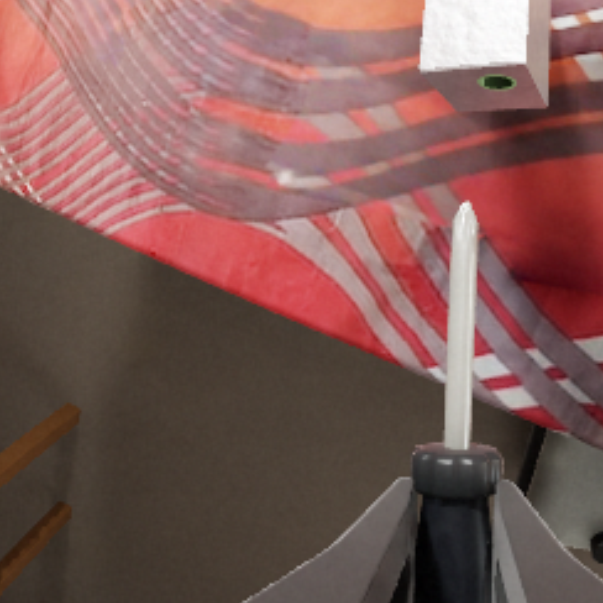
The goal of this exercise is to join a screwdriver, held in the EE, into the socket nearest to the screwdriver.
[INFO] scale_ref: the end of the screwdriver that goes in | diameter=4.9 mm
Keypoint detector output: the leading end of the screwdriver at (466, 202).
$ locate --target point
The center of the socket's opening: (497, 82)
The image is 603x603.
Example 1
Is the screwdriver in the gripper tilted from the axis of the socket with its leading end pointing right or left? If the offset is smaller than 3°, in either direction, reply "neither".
neither

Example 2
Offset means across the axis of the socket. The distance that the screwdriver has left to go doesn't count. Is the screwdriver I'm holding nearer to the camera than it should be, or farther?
It's farther than it should be.

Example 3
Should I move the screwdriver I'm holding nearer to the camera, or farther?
I should move it nearer.

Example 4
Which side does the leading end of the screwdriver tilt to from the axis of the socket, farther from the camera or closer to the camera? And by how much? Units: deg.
0°

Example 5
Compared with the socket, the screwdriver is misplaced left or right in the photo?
Left

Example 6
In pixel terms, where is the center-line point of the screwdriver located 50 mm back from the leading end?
(455, 474)

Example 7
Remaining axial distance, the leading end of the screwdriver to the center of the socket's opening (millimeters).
23 mm

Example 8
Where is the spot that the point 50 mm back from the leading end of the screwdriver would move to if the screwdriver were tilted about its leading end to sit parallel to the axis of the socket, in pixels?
(454, 475)

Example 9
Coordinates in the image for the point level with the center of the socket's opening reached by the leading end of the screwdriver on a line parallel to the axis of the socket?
(472, 88)
